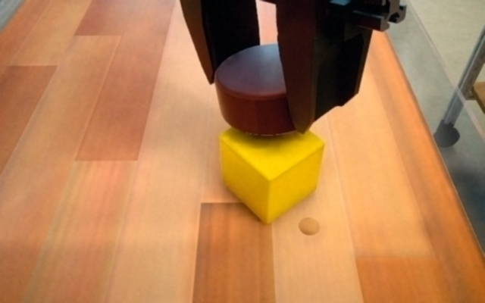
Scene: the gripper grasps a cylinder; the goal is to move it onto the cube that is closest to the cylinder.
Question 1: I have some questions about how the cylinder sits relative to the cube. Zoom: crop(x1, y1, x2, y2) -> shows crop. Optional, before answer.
crop(180, 40, 360, 220)
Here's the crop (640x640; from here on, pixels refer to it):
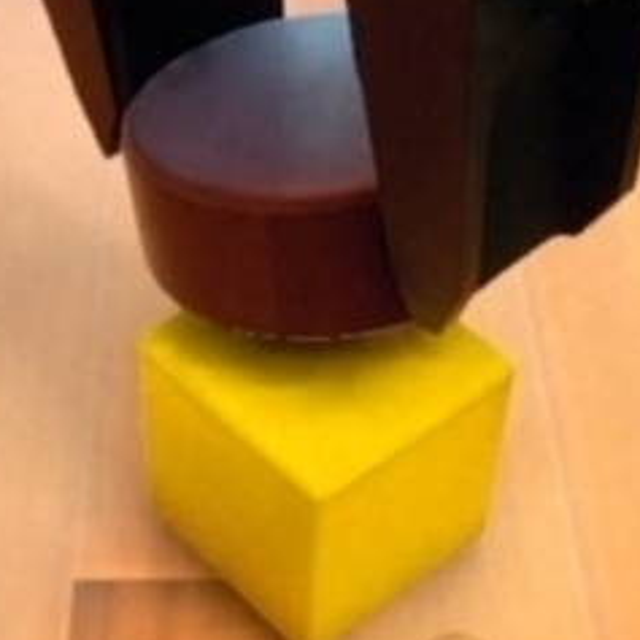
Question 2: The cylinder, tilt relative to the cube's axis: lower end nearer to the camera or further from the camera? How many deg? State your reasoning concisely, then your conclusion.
Lower end at [335, 230]
10 mm back along its center line: [326, 150]
If it were straight, that would be at [339, 157]
The difference has a component of 7.6 px further from the camera
At about 5.88 px/mm, that's 7.6 / 5.88 = 1.3 mm
Its upper end leans asin(1.3 / 10) = 7° that way, so its lower end points nearer to the camera
=> nearer, 7 deg
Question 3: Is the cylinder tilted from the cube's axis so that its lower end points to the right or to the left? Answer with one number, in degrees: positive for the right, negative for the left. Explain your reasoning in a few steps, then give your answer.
Lower end at [335, 230]
10 mm back along its center line: [326, 150]
If it were straight, that would be at [339, 157]
The difference has a component of 13.6 px to the left
At about 9.57 px/mm, that's 13.6 / 9.57 = 1.4 mm
Its upper end leans asin(1.4 / 10) = 8° that way, so its lower end points to the right
=> 8
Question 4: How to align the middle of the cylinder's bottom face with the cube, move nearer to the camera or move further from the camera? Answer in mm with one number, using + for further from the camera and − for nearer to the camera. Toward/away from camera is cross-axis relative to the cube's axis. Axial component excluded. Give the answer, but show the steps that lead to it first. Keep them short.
Lower end at [335, 230], cube at [325, 347]
Gap along the axis ≈ 5.5 mm
Pushed straight on, it lands at [333, 268]
Its miss has a component of 79.1 px further from the camera
Scale that way ≈ 6.29 px/mm
Offset = 79.1 / 6.29 = 12.6 mm
=> -12.6
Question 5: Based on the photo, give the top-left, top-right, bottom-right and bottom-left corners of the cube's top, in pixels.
[132, 334], [333, 222], [521, 361], [315, 497]
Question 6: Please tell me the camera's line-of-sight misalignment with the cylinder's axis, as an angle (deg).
58 deg
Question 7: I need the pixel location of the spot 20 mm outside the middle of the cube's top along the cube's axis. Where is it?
[333, 200]
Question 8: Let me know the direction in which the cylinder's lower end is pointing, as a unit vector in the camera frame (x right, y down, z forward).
[0.14, 0.77, 0.62]
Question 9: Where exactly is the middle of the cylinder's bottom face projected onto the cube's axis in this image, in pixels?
[327, 309]
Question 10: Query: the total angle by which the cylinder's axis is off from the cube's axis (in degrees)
11 deg
